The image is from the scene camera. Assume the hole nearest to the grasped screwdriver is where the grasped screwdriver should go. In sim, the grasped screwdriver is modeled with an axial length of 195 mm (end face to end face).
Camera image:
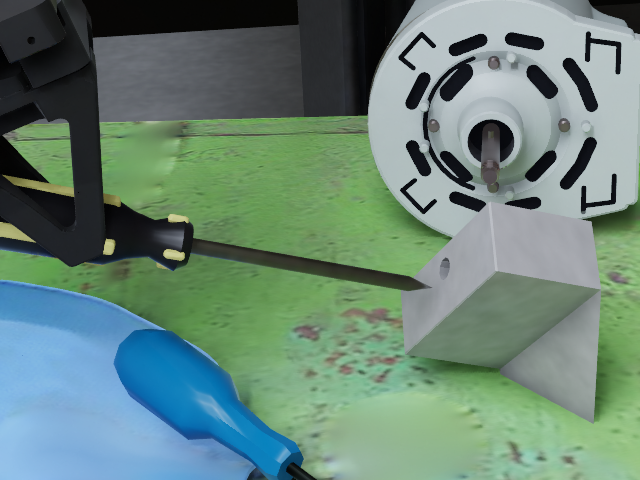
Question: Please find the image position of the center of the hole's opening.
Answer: (444, 268)
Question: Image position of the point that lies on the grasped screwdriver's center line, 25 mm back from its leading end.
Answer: (372, 277)
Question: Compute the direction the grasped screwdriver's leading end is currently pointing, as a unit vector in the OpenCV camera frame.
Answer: [0.95, 0.17, 0.26]
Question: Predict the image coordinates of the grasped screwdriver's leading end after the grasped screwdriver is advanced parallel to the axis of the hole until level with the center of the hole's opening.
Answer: (443, 289)
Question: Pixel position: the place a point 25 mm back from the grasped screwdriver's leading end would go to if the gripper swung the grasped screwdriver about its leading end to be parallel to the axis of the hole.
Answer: (374, 277)
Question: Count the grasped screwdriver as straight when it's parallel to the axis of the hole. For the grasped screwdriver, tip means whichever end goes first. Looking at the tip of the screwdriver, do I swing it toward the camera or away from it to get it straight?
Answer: Away
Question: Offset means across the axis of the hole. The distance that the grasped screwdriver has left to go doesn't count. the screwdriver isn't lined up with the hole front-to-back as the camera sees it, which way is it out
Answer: forward, toward the camera
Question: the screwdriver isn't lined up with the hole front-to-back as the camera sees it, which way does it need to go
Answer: back, away from the camera
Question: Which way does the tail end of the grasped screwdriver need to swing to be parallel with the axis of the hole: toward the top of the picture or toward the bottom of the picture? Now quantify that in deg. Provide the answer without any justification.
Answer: 0°
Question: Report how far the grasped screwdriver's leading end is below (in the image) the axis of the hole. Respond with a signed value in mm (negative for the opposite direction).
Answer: 8.1
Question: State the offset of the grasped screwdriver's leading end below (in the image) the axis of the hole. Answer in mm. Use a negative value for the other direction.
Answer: 8.1
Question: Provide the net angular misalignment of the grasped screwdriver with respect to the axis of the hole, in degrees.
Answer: 6
